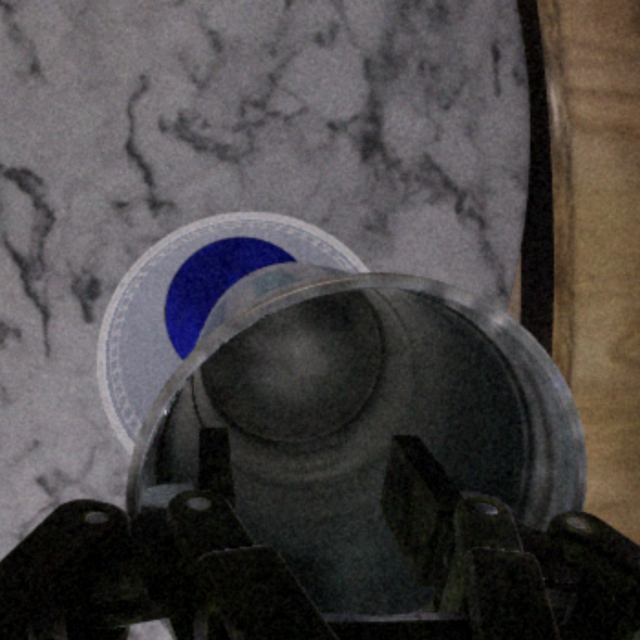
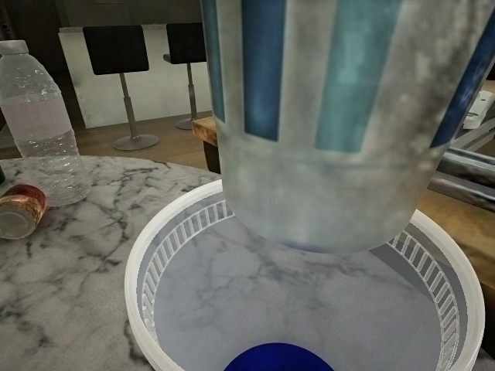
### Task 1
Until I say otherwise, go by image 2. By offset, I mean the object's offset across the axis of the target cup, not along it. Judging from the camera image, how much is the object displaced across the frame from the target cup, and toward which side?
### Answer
5.6 mm toward the right

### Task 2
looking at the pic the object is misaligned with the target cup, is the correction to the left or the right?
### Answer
to the left

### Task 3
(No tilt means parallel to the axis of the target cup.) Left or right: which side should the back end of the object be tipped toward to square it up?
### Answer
Left

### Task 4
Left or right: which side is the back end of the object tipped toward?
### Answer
Right

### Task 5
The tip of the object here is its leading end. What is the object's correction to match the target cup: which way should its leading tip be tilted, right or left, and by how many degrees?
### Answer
Right, 4 degrees

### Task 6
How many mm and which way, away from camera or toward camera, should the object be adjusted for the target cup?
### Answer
15.9 mm toward the camera.
